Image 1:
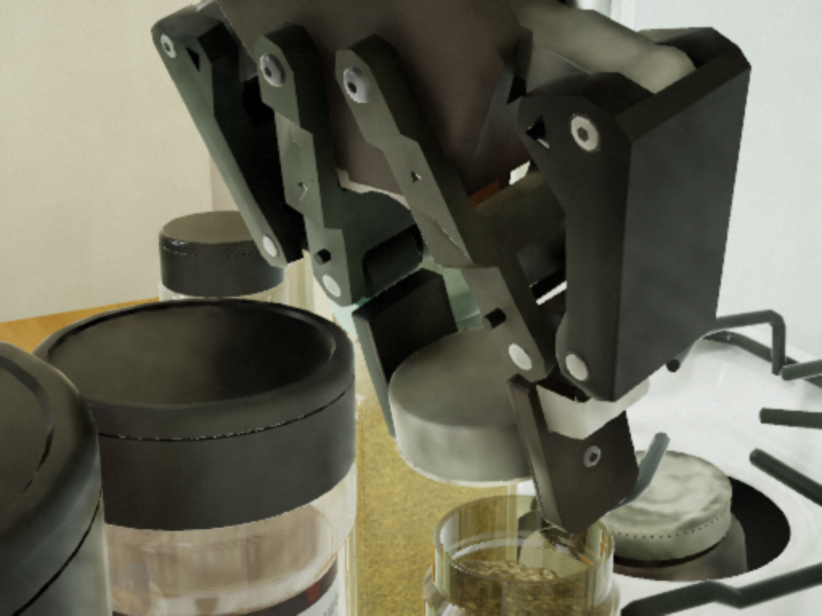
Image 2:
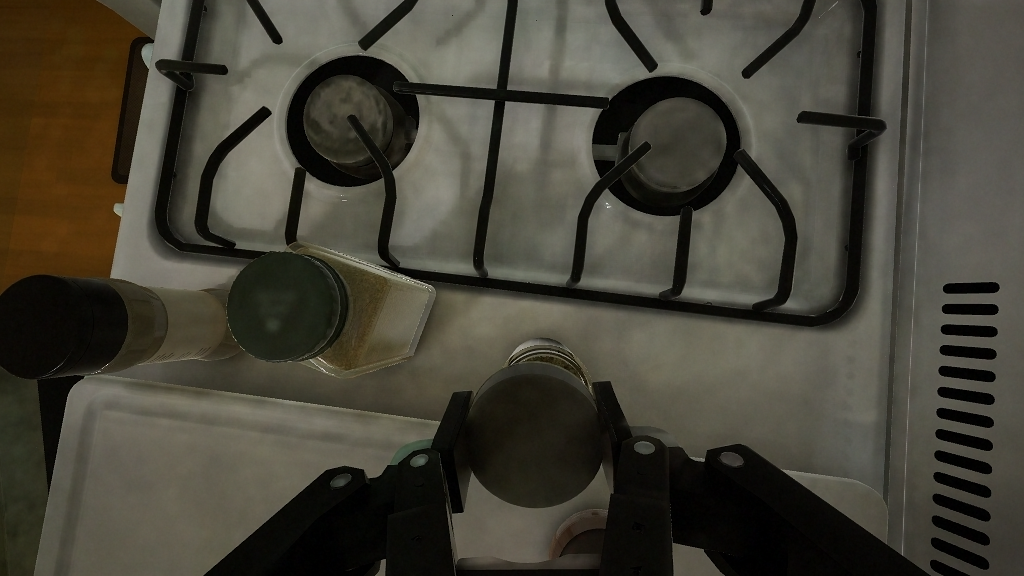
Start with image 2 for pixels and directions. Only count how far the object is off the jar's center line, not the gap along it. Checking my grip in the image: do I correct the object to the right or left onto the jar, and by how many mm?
Right, 4.1 mm
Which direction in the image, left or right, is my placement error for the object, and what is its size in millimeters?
Left, 4.1 mm
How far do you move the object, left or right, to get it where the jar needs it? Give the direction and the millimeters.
4.1 mm right
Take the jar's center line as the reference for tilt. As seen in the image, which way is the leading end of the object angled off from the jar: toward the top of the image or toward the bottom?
top
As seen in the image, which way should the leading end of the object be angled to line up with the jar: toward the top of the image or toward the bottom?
bottom
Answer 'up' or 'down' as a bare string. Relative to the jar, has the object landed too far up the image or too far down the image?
down
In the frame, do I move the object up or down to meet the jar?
up
